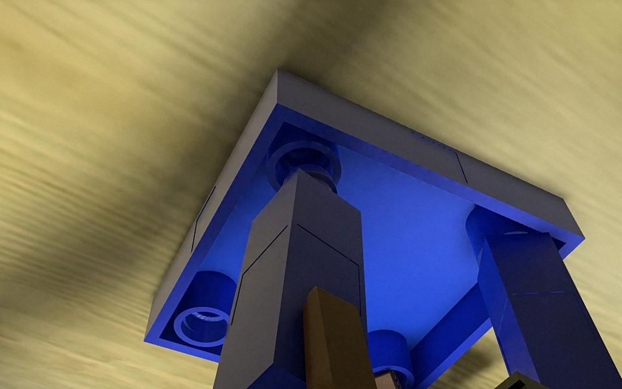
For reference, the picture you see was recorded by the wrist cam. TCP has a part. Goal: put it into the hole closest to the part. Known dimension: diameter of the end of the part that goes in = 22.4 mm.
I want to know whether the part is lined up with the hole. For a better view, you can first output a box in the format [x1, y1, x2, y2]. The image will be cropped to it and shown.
[160, 70, 460, 370]
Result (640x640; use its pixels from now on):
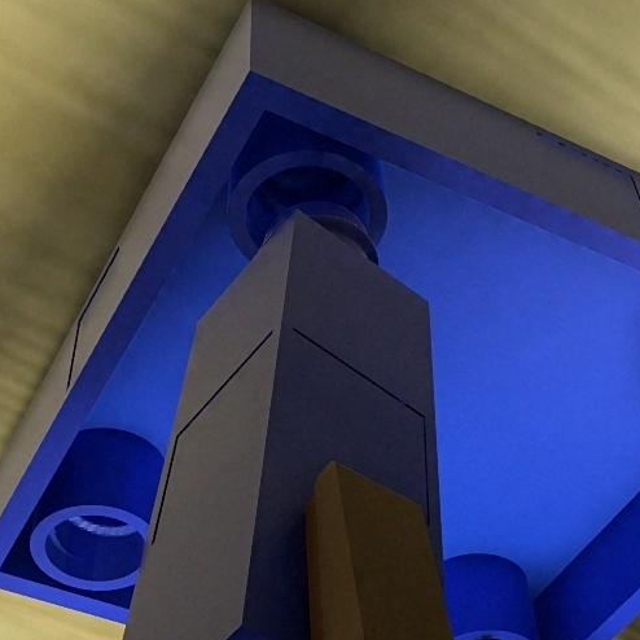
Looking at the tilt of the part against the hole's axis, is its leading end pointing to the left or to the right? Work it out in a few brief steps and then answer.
Leading end at x=317, y=245
50 mm back along its center line: x=303, y=392
If it were straight, that would be at x=326, y=429
The difference has a component of 20.8 px to the left
At about 6.14 px/mm, that's 20.8 / 6.14 = 3.4 mm
Its tail end leans asin(3.4 / 50) = 4° that way, so its leading end points to the right
=> Right
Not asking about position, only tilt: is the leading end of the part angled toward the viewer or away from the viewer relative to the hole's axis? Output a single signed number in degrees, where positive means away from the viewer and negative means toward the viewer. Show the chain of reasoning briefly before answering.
If it were straight, the part would be seen about 37° from end-on
It's seen about 28° from end-on
Its tail end leans 37 - 28 = 9° toward the viewer, so its leading end points away from the viewer
=> 9
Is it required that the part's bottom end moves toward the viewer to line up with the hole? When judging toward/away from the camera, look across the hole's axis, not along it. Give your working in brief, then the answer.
Leading end at x=317, y=245, hole at x=307, y=217
Gap along the axis ≈ 6.1 mm
Pushed straight in, it lands at x=316, y=226
Its miss has a component of 9.7 px away from the viewer
Scale that way ≈ 4.08 px/mm
Offset = 9.7 / 4.08 = 2.4 mm
=> Yes
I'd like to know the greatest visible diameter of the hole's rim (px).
124
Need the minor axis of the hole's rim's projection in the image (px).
100
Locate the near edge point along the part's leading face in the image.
x=316, y=198
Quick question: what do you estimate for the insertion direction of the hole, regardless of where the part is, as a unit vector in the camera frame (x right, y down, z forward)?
[-0.03, -0.62, 0.79]
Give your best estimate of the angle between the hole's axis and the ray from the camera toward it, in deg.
36
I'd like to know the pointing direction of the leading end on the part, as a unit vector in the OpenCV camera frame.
[0.04, -0.49, 0.87]
